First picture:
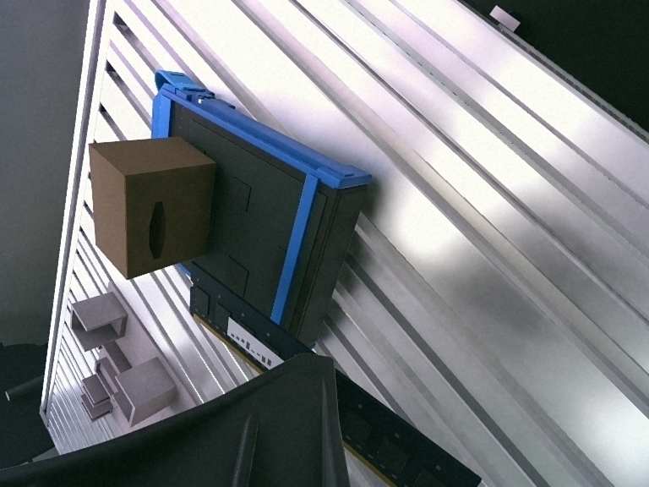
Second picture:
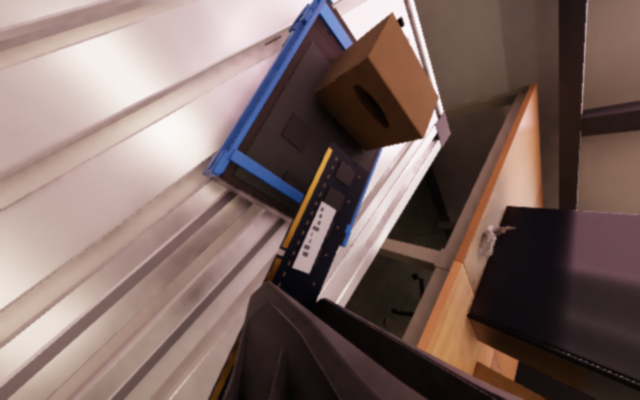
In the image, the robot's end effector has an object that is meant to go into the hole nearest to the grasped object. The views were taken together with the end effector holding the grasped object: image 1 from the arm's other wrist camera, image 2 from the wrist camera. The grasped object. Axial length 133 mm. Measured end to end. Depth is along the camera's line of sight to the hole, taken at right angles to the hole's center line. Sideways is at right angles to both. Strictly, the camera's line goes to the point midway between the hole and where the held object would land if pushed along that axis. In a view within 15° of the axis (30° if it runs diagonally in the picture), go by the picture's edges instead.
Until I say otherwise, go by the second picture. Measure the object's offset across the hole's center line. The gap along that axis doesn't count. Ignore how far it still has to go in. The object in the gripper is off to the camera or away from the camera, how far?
To the camera, 8 mm.
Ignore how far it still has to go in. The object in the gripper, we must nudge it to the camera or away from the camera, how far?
Away from the camera, 8 mm.
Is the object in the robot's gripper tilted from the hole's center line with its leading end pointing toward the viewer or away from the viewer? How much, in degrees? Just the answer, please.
Toward, 5°
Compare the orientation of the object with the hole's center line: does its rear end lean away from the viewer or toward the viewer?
Away
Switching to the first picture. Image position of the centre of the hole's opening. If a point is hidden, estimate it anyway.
(157, 231)
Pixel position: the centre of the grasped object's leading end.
(191, 288)
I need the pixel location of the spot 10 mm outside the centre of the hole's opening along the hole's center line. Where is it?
(168, 241)
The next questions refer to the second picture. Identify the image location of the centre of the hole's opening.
(372, 107)
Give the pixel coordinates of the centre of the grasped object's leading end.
(350, 158)
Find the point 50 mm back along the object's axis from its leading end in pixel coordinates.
(310, 248)
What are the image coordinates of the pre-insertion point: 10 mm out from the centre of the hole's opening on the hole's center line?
(366, 120)
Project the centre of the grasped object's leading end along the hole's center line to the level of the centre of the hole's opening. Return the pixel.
(378, 99)
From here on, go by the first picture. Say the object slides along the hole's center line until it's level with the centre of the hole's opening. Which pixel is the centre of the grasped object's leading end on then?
(144, 241)
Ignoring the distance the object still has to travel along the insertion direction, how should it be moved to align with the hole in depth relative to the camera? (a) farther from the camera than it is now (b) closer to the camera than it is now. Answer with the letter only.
a
